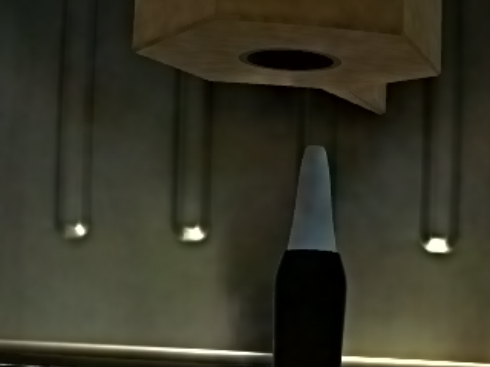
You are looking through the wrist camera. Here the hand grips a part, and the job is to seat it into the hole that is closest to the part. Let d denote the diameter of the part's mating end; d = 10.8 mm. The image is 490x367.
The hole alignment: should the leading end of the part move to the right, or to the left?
left
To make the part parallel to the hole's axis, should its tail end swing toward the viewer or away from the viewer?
away
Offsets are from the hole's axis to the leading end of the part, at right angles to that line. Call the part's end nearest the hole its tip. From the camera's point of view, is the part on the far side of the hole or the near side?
The near side
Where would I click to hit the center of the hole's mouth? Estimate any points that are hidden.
(290, 60)
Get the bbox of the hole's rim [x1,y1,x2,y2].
[246, 49, 333, 69]
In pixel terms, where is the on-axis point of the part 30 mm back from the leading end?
(307, 347)
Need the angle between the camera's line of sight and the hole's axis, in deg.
77°
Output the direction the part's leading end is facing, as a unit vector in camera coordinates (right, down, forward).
[0.05, -1.00, -0.02]
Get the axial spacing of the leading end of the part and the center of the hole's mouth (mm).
15.2 mm
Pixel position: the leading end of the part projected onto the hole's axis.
(285, 151)
